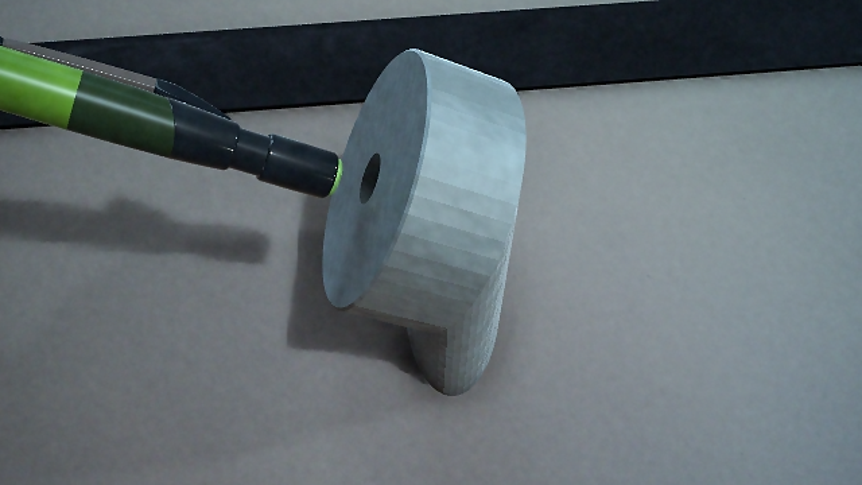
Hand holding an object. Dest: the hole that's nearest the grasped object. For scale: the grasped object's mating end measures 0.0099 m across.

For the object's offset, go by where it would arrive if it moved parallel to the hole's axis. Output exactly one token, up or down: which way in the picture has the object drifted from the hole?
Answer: down

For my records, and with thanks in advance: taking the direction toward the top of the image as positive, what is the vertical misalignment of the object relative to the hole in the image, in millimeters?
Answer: -1.9 mm

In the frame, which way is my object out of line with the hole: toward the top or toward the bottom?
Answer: bottom
